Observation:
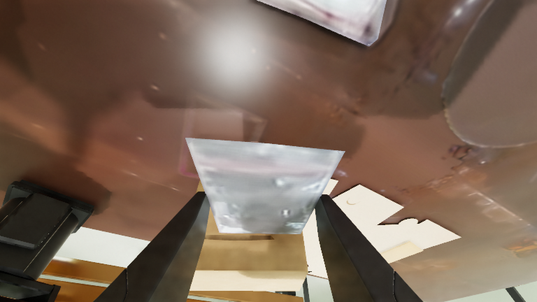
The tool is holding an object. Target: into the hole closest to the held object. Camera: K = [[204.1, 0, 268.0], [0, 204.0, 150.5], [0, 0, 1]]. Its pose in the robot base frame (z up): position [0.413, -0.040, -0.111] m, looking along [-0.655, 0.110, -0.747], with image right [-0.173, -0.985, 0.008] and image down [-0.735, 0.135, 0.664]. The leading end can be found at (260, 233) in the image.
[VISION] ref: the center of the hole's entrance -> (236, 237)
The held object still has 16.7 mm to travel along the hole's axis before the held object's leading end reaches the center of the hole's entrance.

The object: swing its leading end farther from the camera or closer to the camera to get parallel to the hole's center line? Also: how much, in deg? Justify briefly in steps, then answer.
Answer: If it were straight, the object would be seen about 26° from end-on
It's seen about 19° from end-on
Its back end leans 26 - 19 = 7° closer to the camera, so its leading end points farther from the camera
=> closer, 7 deg
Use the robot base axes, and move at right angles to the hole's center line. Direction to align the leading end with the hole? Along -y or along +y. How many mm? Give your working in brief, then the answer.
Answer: Move right ≈ -14.7 mm, along [-0.21, -0.97, -0.13]
Move farther from the camera ≈ 6.8 mm, along [0.03, 0.13, -0.99]
y: -14.7 × -0.97 + 6.8 × 0.13 = 15.1 mm
=> +y, 15.1 mm
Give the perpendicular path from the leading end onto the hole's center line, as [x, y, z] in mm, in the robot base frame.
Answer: [3.2, 15.1, -4.9]
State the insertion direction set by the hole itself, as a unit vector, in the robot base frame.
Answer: [-0.98, 0.21, 0.00]
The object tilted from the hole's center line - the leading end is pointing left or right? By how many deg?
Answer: right, 1 deg
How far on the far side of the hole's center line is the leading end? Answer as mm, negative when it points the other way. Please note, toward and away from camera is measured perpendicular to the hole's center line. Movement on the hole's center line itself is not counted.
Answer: -6.8
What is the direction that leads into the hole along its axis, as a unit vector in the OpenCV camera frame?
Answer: [-0.04, 0.75, 0.66]
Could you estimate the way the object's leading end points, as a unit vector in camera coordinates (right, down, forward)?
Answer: [-0.04, 0.66, 0.75]
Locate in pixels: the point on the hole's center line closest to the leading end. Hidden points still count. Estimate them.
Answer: (234, 225)
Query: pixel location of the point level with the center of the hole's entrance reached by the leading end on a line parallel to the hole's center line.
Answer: (260, 245)
